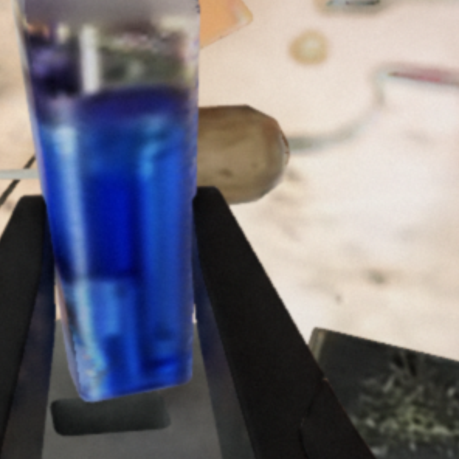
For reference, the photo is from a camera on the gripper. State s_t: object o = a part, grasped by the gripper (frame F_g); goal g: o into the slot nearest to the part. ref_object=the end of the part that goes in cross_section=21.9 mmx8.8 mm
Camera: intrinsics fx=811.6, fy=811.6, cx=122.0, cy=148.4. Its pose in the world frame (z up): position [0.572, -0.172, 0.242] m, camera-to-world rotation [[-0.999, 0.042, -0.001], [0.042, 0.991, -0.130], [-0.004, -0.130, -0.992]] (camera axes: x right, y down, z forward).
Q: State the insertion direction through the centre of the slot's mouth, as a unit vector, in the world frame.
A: [-0.03, 0.82, -0.57]
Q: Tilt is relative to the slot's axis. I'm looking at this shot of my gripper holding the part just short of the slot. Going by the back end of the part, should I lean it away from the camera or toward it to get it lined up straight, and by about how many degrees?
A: Away from the camera, 12°
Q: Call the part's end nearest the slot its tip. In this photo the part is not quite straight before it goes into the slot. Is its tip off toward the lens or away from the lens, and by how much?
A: Away from the lens, 12°
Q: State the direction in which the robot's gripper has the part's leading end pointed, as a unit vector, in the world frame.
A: [-0.02, 0.69, -0.72]
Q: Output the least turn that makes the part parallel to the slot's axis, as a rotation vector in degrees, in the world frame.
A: [12, 1, 1]
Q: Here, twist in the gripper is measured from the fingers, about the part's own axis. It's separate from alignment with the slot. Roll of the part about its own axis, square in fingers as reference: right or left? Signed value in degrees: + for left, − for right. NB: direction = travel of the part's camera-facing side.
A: -10
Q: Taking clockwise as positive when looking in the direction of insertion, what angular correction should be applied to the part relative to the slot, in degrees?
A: 8°
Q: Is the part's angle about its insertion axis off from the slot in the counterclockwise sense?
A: Yes.
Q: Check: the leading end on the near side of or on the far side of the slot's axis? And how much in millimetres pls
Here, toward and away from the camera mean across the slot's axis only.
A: 0 mm
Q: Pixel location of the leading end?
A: (130, 378)
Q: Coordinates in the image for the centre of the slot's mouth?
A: (109, 413)
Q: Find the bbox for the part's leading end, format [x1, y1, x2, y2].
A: [71, 352, 191, 405]
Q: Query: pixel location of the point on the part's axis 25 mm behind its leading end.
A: (124, 286)
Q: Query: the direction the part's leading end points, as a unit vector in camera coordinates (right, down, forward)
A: [0.05, 0.78, 0.63]
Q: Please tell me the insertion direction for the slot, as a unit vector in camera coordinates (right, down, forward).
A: [0.07, 0.89, 0.46]
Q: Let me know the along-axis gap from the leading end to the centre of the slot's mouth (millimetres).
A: 9
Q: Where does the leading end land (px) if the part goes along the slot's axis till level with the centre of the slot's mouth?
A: (133, 413)
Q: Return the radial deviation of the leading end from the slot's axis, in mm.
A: 5
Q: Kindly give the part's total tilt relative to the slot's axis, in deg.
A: 12
